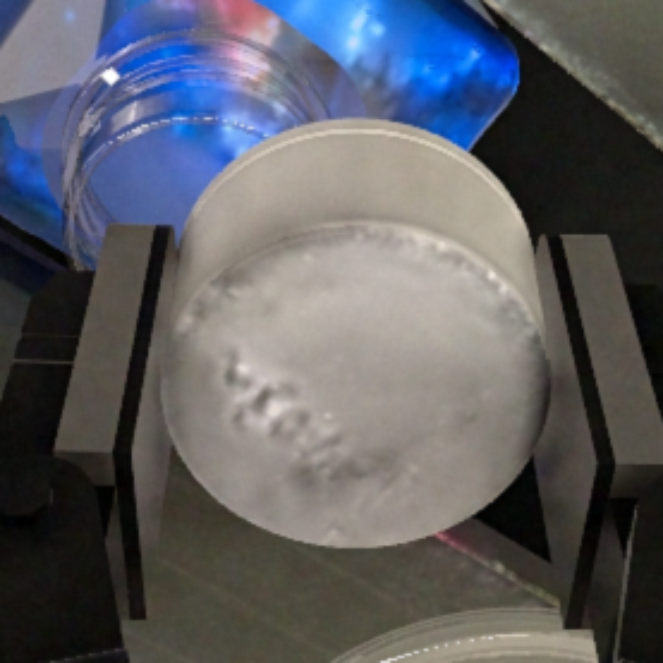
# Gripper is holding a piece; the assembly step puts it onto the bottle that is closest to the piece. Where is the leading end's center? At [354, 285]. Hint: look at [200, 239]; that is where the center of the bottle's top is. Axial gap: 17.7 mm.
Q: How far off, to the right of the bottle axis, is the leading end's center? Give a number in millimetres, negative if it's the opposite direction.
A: 17
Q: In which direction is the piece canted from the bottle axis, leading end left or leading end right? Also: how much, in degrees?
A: 6 deg right
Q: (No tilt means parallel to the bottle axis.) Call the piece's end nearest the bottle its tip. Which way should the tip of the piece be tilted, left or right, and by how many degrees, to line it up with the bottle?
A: Left, 6 degrees
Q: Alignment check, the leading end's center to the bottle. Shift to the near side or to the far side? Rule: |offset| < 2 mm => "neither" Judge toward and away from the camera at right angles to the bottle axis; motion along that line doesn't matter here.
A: neither
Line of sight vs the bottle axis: 27 deg
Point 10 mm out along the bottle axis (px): [201, 277]
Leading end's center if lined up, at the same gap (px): [202, 309]
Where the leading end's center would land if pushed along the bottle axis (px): [338, 217]
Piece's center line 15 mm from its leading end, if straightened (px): [370, 354]
